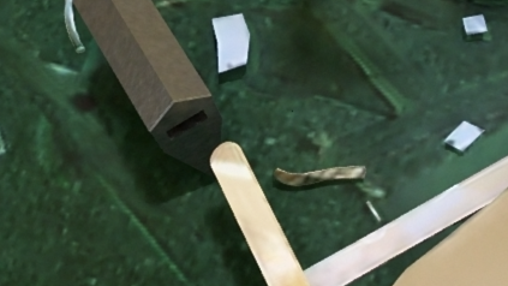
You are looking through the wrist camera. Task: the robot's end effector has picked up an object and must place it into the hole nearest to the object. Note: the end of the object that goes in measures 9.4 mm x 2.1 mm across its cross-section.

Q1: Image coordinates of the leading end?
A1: (221, 147)

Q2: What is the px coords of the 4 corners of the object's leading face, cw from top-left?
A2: (208, 154), (229, 137), (233, 140), (213, 156)

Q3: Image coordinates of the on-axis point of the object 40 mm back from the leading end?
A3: (280, 273)

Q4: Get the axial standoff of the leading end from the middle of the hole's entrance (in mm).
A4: 10.4 mm

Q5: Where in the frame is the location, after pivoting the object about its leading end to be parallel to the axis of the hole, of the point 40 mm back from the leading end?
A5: (295, 266)

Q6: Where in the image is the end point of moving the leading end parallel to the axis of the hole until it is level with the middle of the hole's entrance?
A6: (203, 118)

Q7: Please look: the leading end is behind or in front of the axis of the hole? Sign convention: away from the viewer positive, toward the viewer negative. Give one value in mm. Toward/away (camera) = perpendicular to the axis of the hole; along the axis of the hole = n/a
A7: 1.2

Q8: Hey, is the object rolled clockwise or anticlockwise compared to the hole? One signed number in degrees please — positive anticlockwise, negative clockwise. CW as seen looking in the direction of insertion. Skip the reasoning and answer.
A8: 23

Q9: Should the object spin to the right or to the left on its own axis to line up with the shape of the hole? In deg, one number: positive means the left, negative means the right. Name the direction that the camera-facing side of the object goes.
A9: -23

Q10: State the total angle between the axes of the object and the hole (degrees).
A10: 6°
